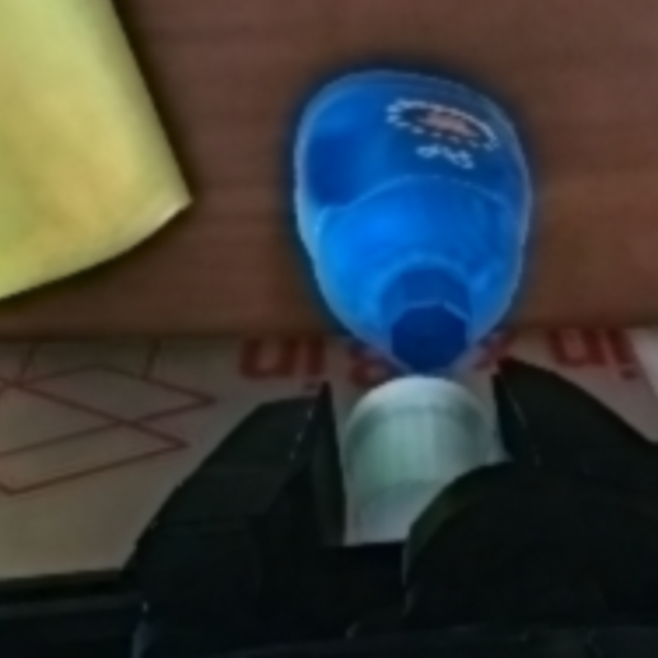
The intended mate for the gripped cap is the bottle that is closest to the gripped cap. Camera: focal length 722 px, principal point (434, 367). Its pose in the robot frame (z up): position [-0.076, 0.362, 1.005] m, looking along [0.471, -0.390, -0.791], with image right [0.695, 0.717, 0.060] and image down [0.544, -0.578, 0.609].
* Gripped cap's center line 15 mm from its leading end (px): (422, 492)
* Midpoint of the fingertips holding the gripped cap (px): (417, 443)
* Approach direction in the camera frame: [-0.06, -0.61, 0.79]
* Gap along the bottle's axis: 3.17 cm
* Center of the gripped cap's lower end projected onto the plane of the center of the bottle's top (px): (411, 332)
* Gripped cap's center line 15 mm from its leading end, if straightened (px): (422, 499)
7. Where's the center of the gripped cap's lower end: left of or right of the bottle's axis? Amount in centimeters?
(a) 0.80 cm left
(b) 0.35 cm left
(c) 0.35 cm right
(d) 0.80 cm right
b
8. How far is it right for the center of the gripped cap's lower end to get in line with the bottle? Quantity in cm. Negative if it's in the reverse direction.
0.35
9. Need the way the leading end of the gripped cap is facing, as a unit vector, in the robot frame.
[0.07, -0.07, -1.00]
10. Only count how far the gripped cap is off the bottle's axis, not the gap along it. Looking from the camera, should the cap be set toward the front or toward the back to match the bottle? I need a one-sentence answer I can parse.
It should be set toward the back.
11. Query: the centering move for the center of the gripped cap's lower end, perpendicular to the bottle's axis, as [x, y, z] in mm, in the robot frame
[3.7, 1.4, 0.0]
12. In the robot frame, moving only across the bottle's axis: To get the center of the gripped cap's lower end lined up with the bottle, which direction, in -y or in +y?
+y
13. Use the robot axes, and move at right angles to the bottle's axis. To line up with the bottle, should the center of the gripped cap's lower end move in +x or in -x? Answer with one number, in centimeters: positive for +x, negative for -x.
0.37
